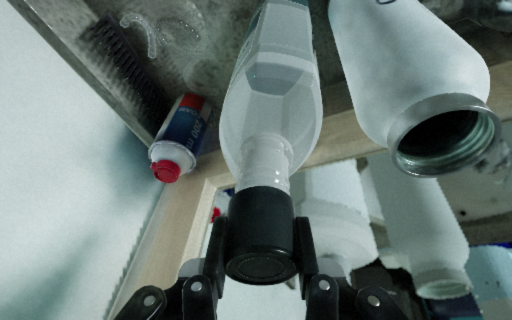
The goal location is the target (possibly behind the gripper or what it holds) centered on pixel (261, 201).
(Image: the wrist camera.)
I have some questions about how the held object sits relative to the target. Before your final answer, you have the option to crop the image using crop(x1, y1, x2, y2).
crop(170, 150, 340, 320)
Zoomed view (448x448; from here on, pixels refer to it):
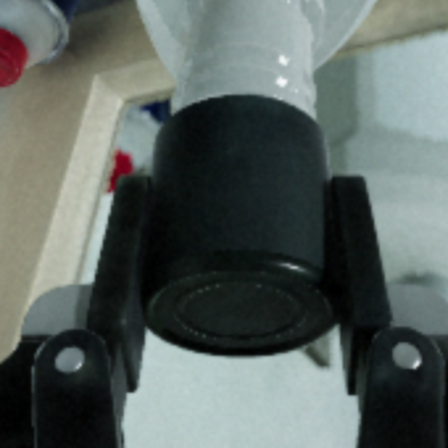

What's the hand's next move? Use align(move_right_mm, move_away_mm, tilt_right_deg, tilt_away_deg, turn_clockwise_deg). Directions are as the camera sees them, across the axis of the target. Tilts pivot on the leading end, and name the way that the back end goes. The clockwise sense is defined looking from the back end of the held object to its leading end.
align(-0.3, 0.8, -4, 3, 0)
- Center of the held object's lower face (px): x=240, y=150
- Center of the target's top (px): x=240, y=134
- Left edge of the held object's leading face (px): x=153, y=146
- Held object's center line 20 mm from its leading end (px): x=239, y=224
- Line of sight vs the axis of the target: 54°
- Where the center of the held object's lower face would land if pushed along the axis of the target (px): x=241, y=132
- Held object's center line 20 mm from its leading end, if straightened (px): x=232, y=226
